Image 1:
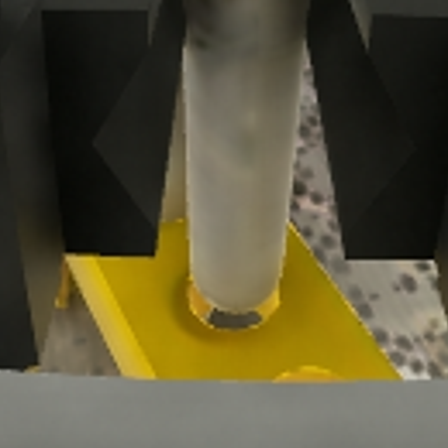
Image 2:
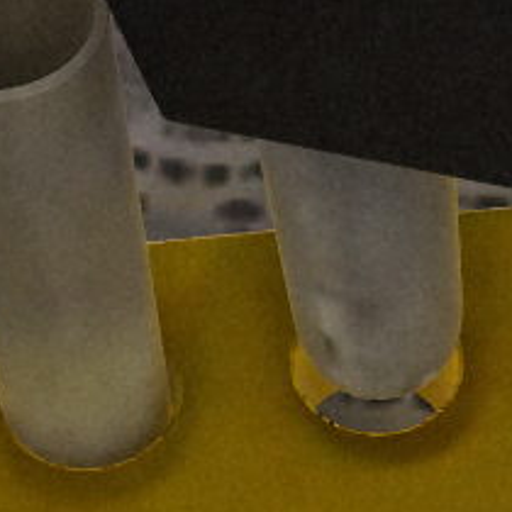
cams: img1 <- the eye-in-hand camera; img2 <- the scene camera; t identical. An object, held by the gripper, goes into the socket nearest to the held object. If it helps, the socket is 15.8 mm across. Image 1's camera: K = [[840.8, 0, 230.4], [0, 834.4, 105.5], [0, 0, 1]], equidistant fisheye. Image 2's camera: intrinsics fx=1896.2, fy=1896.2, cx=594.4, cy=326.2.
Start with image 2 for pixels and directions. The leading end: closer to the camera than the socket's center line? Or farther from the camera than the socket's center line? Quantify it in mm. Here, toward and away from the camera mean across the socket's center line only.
farther, 0.2 mm
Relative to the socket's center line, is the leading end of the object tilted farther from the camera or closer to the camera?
closer
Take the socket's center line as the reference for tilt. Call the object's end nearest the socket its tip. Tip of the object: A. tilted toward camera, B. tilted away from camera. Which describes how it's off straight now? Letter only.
A
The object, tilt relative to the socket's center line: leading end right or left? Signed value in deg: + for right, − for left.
5
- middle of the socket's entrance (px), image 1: [233, 290]
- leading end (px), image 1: [235, 288]
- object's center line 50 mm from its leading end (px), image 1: [244, 57]
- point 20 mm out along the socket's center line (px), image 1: [235, 222]
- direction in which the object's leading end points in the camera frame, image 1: [-0.02, 0.78, 0.62]
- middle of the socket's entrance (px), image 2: [377, 359]
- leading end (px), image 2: [383, 350]
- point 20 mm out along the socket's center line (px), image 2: [381, 241]
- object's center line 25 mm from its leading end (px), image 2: [362, 188]
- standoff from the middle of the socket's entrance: 1.4 mm
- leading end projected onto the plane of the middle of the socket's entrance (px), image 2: [383, 358]
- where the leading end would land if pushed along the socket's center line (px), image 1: [235, 292]
